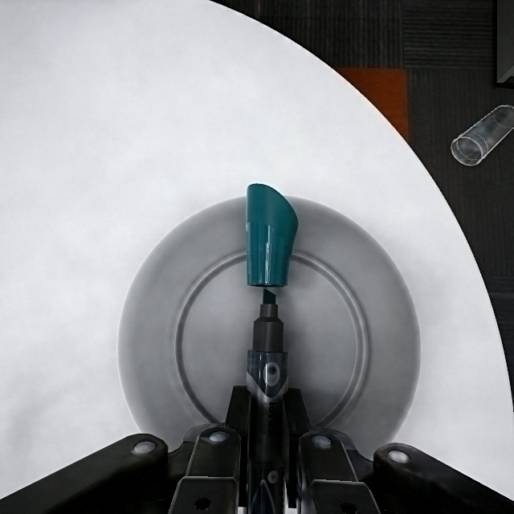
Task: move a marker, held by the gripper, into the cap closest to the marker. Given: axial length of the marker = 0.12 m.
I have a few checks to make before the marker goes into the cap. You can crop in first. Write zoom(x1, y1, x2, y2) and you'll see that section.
zoom(210, 270, 320, 380)
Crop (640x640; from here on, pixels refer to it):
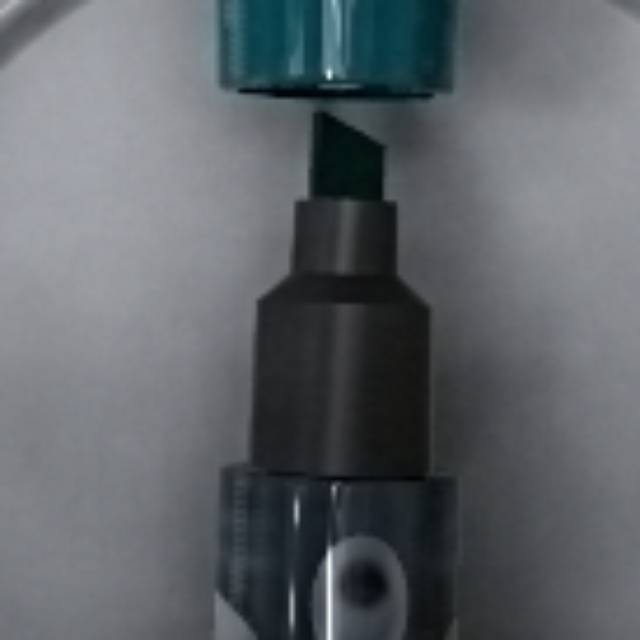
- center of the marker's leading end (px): (337, 112)
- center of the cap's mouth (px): (335, 93)
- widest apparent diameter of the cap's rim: 199 px
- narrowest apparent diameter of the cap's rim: 13 px
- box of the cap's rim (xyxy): [237, 86, 435, 99]
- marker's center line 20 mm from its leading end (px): (329, 405)
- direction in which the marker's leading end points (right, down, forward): [0.03, -0.98, 0.19]
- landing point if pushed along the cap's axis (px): (337, 95)
